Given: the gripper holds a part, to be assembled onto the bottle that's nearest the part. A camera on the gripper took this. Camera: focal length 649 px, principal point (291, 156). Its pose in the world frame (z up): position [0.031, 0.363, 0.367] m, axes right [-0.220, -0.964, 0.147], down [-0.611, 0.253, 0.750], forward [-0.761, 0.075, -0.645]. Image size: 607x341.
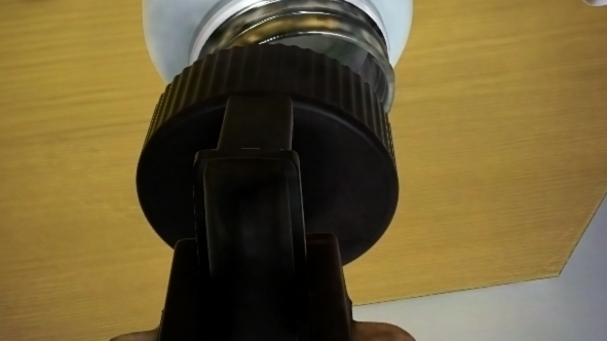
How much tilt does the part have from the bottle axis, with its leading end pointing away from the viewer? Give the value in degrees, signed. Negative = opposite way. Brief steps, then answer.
If it were straight, the part would be seen about 49° from end-on
It's seen about 40° from end-on
Its back end leans 49 - 40 = 9° toward the viewer, so its leading end points away from the viewer
Answer: 9
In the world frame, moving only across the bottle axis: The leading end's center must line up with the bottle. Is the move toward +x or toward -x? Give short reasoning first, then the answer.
Move to the right ≈ 10.3 mm, along [-0.10, -1.00, 0.00]
Move away from the viewer ≈ 2.1 mm, along [-1.00, 0.10, 0.00]
x: 10.3 × -0.1 + 2.1 × -1.0 = -3.1 mm
Answer: -x
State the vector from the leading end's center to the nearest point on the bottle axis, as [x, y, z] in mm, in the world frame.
[-3.1, -10.1, 0.0]
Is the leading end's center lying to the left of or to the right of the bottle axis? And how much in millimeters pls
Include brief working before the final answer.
Leading end at (271, 144), bottle at (300, 108)
Gap along the axis ≈ 13.7 mm
Pushed straight on, it lands at (265, 110)
Its miss has a component of 34.4 px to the left
Scale that way ≈ 3.34 px/mm
Offset = 34.4 / 3.34 = 10.3 mm
Answer: Left, 10.3 mm
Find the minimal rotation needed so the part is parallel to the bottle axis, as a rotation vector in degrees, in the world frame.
[8, -10, 0]
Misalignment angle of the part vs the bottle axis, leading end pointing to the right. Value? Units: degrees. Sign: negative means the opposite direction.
9
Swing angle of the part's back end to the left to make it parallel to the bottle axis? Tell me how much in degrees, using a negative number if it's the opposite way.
-9
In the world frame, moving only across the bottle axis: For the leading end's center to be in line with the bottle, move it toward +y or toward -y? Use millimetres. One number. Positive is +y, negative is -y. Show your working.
Move to the right ≈ 10.3 mm, along [-0.10, -1.00, 0.00]
Move away from the viewer ≈ 2.1 mm, along [-1.00, 0.10, 0.00]
y: 10.3 × -1.0 + 2.1 × 0.1 = -10.1 mm
Answer: -10.1
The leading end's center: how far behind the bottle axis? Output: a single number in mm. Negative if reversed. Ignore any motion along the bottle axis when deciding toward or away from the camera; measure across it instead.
-2.1
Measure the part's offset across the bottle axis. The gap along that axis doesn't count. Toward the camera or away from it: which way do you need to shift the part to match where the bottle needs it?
Away
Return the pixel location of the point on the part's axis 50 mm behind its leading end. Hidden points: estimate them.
(261, 286)
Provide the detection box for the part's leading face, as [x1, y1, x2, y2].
[152, 41, 390, 225]
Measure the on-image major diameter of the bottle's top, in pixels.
195 px
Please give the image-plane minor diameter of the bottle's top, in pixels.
136 px
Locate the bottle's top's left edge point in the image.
(204, 127)
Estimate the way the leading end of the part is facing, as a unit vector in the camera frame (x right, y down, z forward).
[0.02, -0.66, 0.75]
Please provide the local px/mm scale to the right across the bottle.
3.3
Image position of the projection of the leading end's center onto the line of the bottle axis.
(307, 142)
